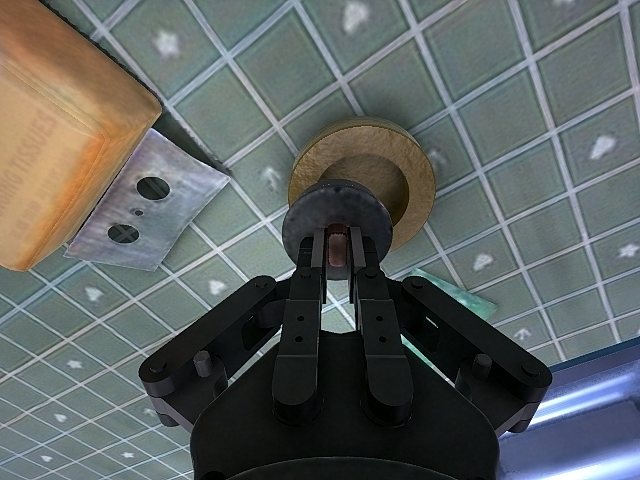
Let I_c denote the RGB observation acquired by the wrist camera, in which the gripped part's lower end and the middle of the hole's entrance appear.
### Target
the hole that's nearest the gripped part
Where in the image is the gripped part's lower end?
(336, 222)

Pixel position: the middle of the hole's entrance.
(361, 199)

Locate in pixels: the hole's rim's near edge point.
(356, 153)

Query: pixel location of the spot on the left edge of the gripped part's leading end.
(290, 227)

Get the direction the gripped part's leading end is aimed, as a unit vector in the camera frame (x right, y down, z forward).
[0.02, -0.54, 0.84]

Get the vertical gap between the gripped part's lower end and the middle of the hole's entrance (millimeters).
27.3 mm

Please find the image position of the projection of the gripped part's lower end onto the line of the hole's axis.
(365, 220)

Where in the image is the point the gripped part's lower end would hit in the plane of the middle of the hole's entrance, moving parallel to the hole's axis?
(335, 201)
